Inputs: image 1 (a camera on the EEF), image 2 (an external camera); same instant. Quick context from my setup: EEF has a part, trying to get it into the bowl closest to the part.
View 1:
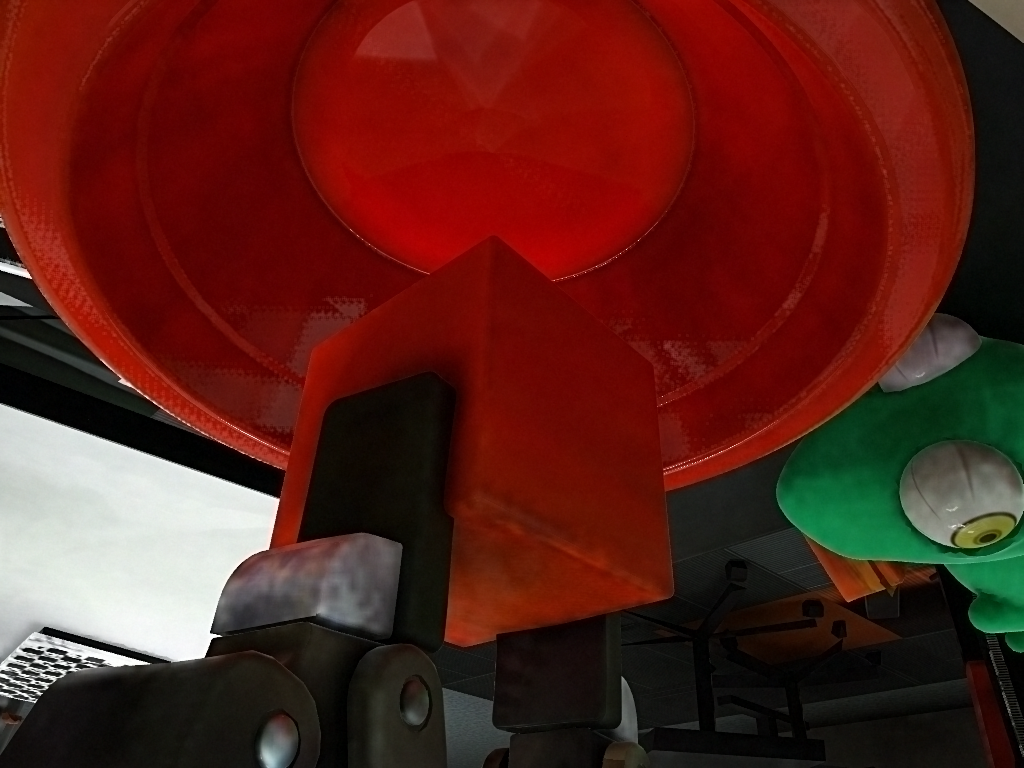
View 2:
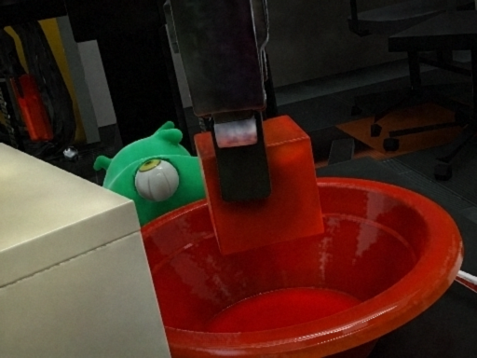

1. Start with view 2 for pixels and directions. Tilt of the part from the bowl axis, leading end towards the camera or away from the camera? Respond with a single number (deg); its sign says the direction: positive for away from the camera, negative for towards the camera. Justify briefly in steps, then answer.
If it were straight, the part would be seen about 67° from end-on
It's seen about 67° from end-on
Its tail end leans 67 - 67 = 0°
Answer: 0
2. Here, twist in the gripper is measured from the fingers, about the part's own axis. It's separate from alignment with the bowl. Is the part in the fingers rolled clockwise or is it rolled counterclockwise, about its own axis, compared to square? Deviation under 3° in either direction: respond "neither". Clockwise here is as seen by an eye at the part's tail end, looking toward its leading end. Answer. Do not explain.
counterclockwise
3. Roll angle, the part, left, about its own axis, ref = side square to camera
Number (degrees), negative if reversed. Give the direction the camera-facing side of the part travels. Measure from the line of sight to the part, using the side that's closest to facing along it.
-6
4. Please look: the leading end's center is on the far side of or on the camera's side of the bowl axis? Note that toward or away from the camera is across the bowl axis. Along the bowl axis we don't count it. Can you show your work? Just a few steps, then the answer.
View 2: leading end at (264, 227), bowl at (267, 245)
View 1: leading end at (483, 354), bowl at (480, 314)
Let g be the gap along the axis, d the offset away from view 2's camera, and s the offset to the right in view 2
s ≈ 0.1 mm
In view 2 it looks 8.5 mm out along the axis: 0.91 g + 0.42 d = 8.5
In view 1 it looks 1.3 mm across the axis (right is positive): 0.65 d - 0.76 s = 1.3
Solving: g = 8.4 mm, d = 2.1 mm
Answer: far side
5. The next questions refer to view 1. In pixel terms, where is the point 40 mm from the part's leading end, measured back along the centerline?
(471, 553)
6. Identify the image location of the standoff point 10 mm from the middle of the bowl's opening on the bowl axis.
(477, 355)
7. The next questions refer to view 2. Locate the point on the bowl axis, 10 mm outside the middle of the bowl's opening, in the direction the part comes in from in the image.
(264, 226)
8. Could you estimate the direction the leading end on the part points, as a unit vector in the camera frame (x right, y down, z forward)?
[0.18, 0.93, 0.31]
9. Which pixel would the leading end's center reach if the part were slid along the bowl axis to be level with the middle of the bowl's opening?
(267, 243)
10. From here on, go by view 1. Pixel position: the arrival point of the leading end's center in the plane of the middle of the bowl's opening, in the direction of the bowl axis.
(486, 320)
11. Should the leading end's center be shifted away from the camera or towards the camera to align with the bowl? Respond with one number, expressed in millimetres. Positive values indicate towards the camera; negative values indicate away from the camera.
1.7
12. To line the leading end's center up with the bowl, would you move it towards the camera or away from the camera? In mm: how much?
towards, 1.7 mm
